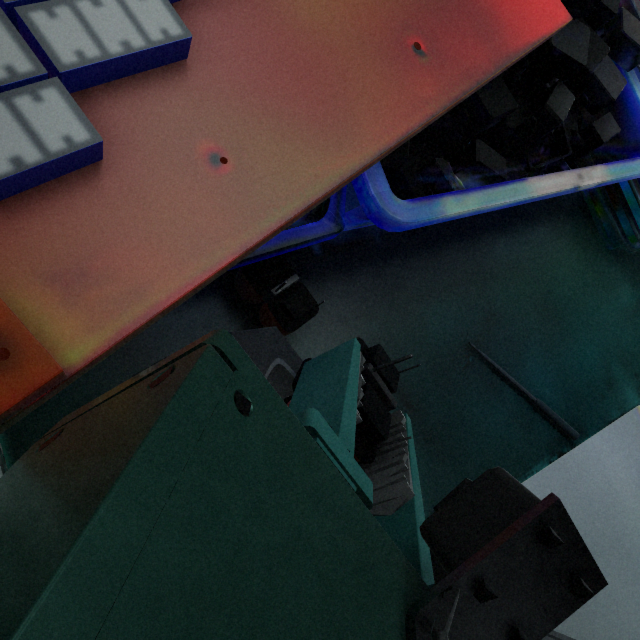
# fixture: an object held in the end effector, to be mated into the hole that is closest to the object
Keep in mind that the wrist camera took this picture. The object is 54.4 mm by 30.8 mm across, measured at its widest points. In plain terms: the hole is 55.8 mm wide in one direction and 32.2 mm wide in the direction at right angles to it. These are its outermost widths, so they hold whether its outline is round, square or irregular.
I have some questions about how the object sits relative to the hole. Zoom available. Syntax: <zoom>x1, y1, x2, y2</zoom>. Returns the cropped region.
<zoom>190, 290, 450, 550</zoom>
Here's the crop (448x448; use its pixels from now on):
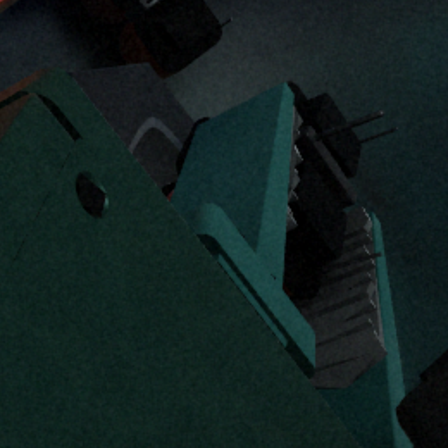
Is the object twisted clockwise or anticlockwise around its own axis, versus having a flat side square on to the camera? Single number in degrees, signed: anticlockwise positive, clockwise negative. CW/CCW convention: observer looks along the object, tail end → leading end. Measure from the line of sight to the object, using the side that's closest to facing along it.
+32
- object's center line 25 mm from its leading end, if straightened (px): (285, 184)
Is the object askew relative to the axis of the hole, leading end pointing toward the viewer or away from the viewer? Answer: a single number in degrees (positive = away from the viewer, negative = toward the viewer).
+1
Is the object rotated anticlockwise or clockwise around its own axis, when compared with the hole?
clockwise
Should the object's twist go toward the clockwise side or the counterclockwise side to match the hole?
counterclockwise
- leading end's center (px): (202, 214)
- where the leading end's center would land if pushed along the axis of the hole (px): (164, 229)
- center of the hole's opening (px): (155, 225)
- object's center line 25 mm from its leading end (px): (285, 185)
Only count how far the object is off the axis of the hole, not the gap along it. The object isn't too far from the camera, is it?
Yes, it is.
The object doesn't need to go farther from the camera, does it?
No, it doesn't.
